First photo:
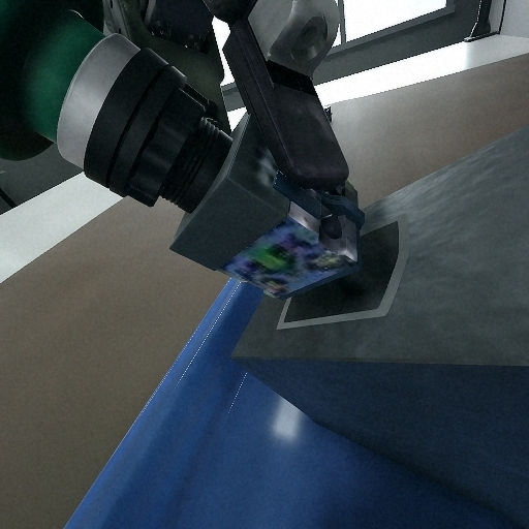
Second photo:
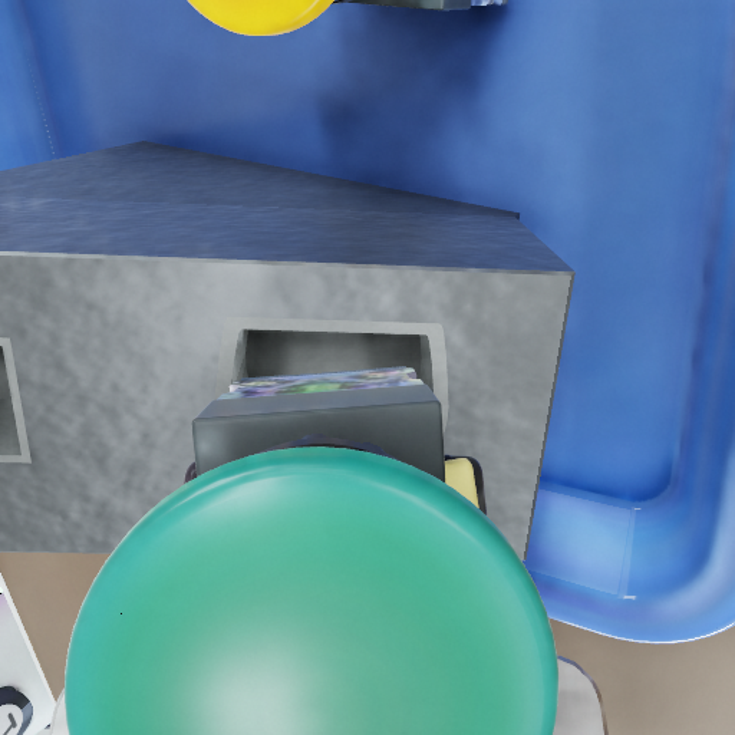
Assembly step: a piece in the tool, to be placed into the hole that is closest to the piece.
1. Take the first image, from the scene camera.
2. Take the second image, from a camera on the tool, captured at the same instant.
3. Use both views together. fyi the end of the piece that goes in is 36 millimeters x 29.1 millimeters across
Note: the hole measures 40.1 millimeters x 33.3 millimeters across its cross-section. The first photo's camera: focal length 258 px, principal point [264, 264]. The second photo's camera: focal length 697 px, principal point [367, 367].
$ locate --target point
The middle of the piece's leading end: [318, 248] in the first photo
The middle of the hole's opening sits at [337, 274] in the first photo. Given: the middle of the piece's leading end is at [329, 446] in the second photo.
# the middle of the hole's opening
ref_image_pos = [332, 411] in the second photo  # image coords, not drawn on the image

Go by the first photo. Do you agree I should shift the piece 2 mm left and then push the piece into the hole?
Not yet. Tilt the piece's tail end 11 degrees right and 12 degrees away from the camera, pivoting on its leading end. Twist it 6 degrees clockwise, as seen from its tail end. Then make that move, and guide it straight in.
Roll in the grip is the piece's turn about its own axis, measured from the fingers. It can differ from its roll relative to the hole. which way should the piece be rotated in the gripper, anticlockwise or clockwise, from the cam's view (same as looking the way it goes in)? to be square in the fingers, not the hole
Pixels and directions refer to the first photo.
clockwise
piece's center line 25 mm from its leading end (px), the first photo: [254, 206]
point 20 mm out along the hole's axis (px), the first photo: [295, 232]
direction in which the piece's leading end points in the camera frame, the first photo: [0.79, 0.43, 0.43]
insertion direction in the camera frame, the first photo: [0.70, 0.65, 0.29]
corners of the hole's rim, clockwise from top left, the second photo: [226, 328], [441, 335], [426, 484], [232, 480]
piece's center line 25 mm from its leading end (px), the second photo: [327, 489]
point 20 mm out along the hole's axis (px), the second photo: [330, 465]
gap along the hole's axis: 11 mm
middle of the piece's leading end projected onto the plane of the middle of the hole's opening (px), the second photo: [330, 419]
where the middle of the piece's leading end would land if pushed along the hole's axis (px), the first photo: [339, 270]
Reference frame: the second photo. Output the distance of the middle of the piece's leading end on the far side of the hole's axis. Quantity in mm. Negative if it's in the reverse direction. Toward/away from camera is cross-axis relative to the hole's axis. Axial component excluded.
2
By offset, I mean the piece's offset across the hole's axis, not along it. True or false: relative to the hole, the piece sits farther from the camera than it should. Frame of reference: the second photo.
True
